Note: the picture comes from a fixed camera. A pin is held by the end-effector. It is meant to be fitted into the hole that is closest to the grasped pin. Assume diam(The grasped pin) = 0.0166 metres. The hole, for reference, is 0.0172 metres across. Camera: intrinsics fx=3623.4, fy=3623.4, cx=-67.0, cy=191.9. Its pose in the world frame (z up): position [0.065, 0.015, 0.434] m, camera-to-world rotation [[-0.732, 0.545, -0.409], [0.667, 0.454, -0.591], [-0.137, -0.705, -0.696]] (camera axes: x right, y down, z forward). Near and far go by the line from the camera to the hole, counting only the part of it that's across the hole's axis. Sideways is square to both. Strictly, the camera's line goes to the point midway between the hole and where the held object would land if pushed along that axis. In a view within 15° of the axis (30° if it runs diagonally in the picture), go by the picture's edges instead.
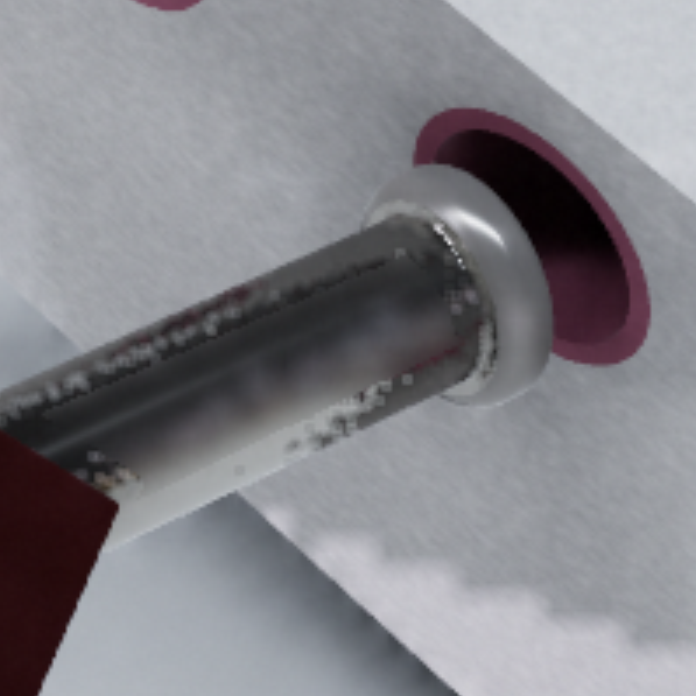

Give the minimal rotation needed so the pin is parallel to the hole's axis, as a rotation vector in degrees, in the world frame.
[0, 11, 8]

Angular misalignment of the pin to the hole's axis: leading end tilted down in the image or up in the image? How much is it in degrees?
12° down

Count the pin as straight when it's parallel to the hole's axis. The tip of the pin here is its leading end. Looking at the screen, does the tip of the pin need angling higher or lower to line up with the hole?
Higher

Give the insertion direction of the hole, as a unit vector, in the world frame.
[-1.00, 0.00, 0.00]

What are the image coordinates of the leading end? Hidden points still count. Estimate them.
(474, 277)

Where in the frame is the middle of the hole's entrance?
(529, 238)

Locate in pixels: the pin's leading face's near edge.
(532, 232)

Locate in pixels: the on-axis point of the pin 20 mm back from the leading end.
(236, 386)

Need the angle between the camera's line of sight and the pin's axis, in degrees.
56

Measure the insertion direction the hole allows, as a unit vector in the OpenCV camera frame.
[0.73, -0.54, 0.41]

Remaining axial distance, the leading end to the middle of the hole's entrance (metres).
0.0050 m

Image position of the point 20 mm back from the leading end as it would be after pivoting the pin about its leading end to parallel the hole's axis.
(265, 450)

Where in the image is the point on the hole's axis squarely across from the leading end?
(478, 279)

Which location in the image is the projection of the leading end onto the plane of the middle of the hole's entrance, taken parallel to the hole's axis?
(525, 235)

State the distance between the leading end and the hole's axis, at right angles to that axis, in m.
0.0003
